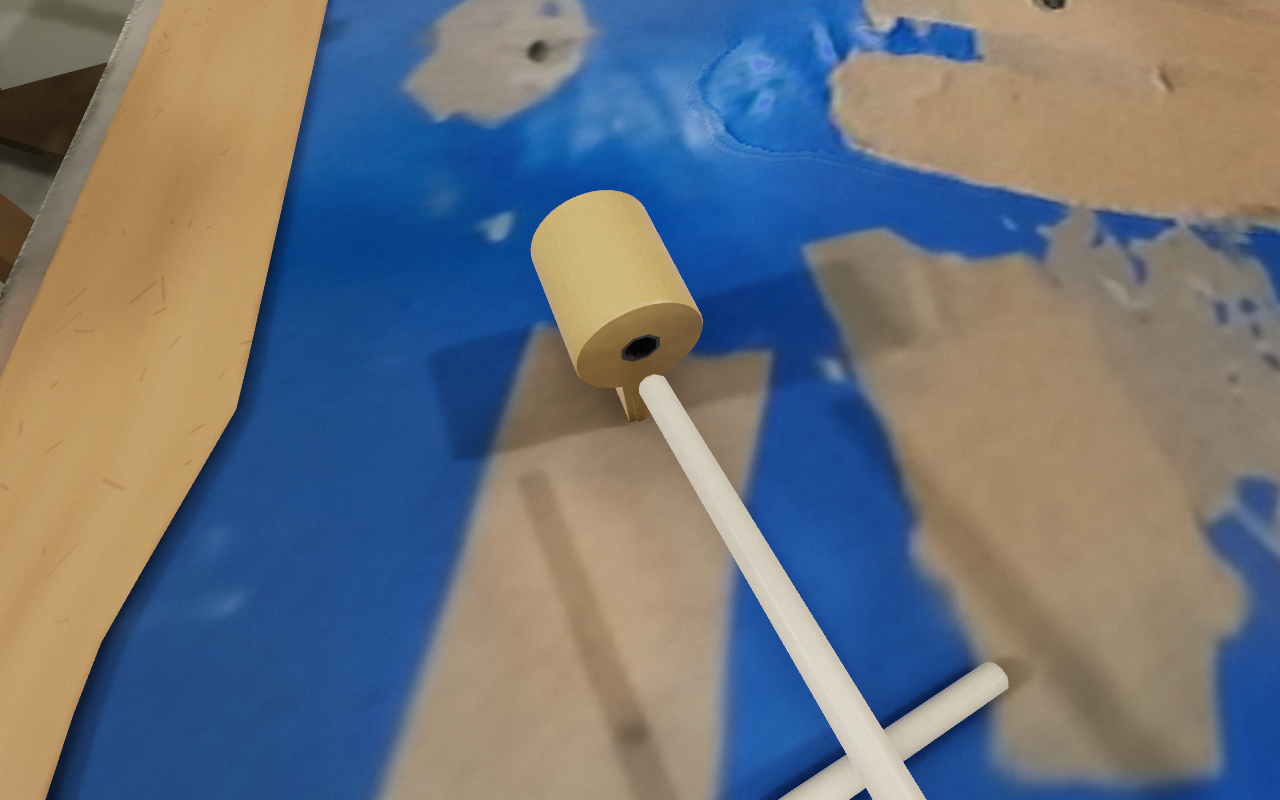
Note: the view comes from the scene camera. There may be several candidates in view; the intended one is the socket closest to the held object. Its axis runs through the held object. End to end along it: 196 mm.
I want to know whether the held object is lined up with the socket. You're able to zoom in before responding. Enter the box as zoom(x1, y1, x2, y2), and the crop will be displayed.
zoom(550, 220, 820, 490)
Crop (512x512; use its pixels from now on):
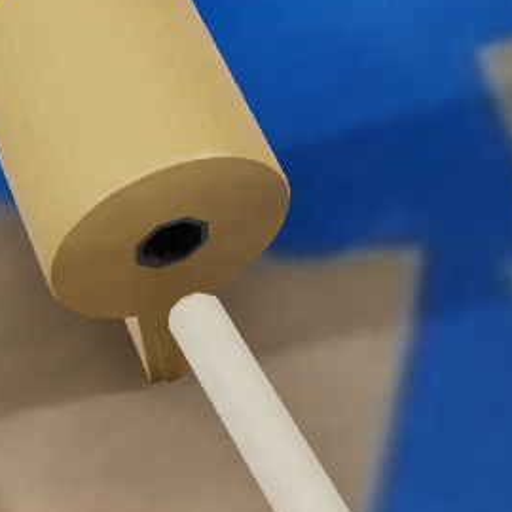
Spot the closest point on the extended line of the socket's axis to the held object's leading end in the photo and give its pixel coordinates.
(201, 306)
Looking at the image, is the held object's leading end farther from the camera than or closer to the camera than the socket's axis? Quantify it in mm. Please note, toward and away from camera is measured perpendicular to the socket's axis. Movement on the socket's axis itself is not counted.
Closer, 1.6 mm
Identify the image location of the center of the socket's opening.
(172, 243)
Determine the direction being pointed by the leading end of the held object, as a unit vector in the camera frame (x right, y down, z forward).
[-0.44, -0.77, 0.47]
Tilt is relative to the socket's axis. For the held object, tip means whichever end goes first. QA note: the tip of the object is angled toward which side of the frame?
Left
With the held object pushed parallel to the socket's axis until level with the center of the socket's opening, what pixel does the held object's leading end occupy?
(159, 241)
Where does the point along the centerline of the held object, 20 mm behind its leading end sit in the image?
(271, 444)
